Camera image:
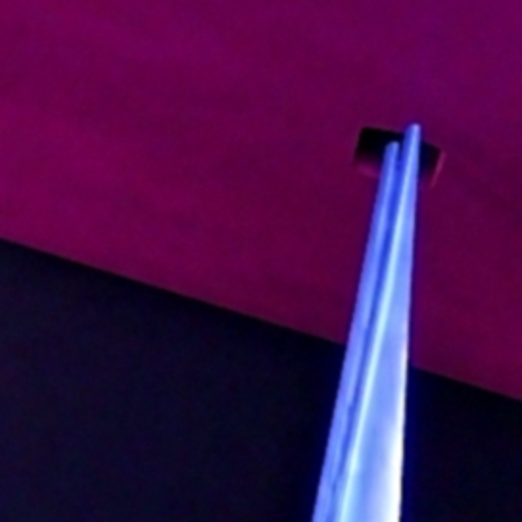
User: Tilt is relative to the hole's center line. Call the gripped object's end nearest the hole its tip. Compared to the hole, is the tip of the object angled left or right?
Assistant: Left.
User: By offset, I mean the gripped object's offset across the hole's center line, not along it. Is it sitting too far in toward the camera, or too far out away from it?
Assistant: Too far in toward the camera
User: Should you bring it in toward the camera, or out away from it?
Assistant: Out away from it
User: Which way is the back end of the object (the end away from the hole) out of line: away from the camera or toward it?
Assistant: Away from the camera
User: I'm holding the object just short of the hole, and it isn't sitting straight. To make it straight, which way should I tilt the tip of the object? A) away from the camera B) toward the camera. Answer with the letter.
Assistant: A
